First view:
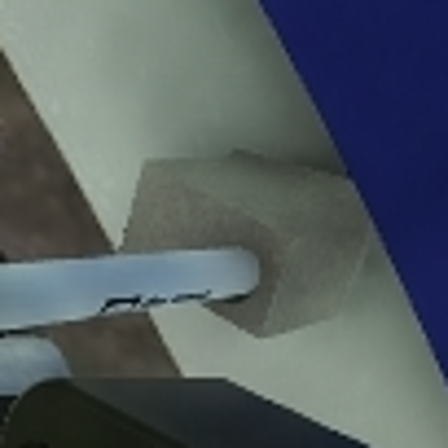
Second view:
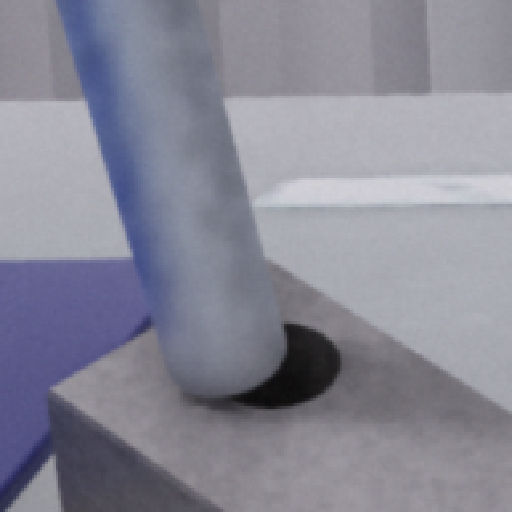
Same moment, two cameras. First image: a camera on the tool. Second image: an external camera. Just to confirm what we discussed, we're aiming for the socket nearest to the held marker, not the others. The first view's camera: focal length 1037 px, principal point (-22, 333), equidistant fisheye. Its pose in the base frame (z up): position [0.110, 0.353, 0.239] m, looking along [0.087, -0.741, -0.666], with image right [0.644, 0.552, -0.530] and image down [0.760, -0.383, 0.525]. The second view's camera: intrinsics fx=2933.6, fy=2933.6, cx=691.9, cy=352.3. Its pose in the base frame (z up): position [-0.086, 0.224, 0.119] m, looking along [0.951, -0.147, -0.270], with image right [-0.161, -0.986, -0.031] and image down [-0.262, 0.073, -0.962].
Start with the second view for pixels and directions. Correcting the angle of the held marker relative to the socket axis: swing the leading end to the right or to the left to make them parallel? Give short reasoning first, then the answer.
Leading end at (228, 361)
30 mm back along its center line: (147, 73)
If it were straight, that would be at (204, 65)
The difference has a component of 57.4 px to the left
At about 13.09 px/mm, that's 57.4 / 13.09 = 4.4 mm
Its rear end leans asin(4.4 / 30) = 8° that way, so its leading end points to the right
Answer: Left
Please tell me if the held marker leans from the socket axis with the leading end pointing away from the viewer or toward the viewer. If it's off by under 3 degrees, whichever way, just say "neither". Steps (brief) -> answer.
If it were straight, the held marker would be seen about 50° from end-on
It's seen about 50° from end-on
Its rear end leans 50 - 50 = 0°
Answer: neither
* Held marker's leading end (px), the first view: (241, 270)
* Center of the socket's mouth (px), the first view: (232, 279)
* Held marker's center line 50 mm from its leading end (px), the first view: (114, 284)
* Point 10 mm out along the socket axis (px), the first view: (206, 284)
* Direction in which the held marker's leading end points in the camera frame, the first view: [0.66, -0.10, 0.74]
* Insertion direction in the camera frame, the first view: [0.75, -0.16, 0.64]
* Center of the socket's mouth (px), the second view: (274, 364)
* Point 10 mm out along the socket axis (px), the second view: (268, 272)
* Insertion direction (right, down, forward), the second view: [-0.04, 0.77, 0.64]
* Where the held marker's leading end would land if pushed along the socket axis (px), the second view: (229, 371)
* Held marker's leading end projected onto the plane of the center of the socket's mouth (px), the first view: (244, 270)
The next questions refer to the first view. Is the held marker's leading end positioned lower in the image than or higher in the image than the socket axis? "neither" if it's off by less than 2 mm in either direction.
neither
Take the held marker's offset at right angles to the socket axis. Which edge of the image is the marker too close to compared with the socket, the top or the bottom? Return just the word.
top
